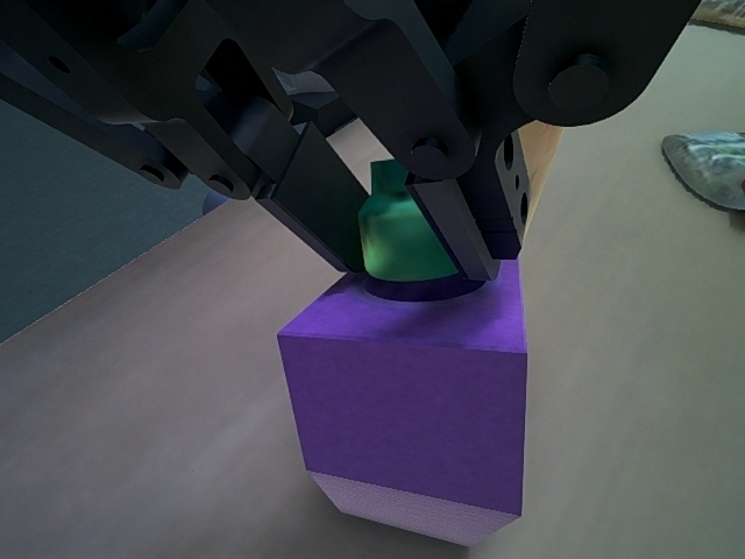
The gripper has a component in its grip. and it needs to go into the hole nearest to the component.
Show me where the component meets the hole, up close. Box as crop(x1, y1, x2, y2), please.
crop(280, 150, 520, 390)
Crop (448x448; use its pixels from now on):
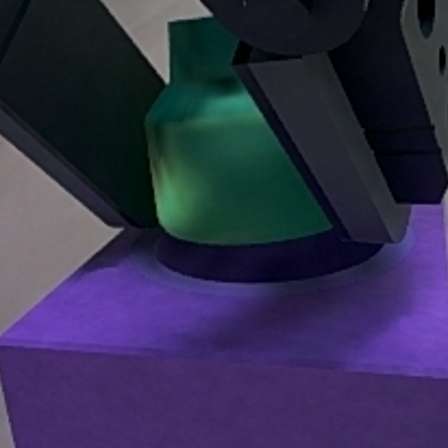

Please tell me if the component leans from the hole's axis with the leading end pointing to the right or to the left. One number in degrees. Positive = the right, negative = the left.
3

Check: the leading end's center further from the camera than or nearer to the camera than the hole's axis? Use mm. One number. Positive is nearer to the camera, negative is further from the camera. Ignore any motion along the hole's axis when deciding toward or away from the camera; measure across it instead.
0.3

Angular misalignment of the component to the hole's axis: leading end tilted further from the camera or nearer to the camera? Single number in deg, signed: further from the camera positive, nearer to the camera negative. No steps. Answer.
-1
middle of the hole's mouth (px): (267, 237)
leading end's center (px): (265, 208)
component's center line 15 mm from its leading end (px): (252, 107)
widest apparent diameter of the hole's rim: 233 px
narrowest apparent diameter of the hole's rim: 79 px
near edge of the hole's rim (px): (270, 283)
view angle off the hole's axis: 70°
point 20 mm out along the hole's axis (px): (258, 104)
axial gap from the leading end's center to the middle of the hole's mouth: 4.8 mm
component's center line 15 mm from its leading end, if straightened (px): (258, 106)
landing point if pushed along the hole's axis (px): (267, 238)
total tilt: 3°
